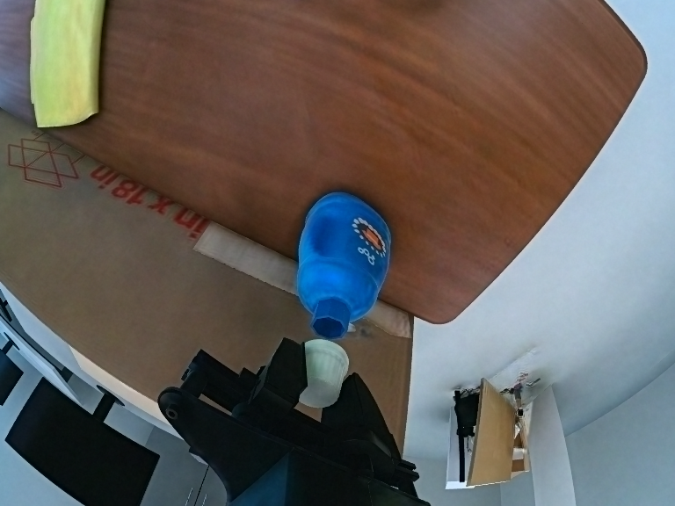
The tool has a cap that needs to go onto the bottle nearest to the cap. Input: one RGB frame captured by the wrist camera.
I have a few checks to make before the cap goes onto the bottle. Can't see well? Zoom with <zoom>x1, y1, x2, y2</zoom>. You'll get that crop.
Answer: <zoom>240, 290, 400, 450</zoom>
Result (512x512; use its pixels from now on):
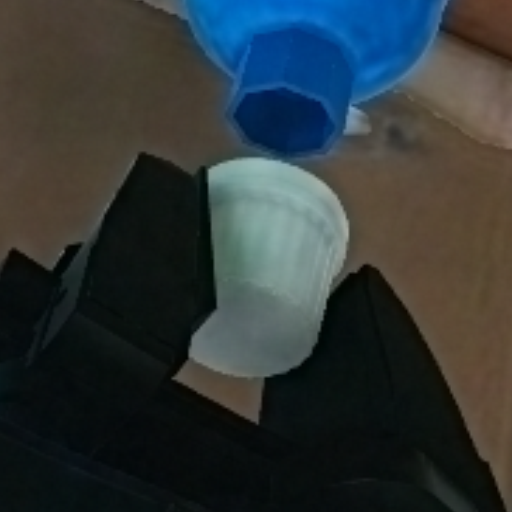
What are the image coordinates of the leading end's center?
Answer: [264, 221]
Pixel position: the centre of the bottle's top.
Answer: [284, 122]
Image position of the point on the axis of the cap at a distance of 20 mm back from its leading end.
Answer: [244, 314]
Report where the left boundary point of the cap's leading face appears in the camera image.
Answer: [181, 202]
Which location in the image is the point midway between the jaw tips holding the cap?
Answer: [240, 281]
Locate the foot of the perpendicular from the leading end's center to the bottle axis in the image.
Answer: [260, 226]
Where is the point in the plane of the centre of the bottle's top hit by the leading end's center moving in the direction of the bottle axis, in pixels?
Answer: [288, 115]
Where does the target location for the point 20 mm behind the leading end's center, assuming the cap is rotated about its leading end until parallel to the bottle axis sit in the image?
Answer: [238, 333]
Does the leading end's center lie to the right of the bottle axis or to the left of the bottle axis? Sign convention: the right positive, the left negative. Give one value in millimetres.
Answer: 0.4
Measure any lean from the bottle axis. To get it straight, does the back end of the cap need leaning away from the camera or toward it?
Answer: Away from the camera
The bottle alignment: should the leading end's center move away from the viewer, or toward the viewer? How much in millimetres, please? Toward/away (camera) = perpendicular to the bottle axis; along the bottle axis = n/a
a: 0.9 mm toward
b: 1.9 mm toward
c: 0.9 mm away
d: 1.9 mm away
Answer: d
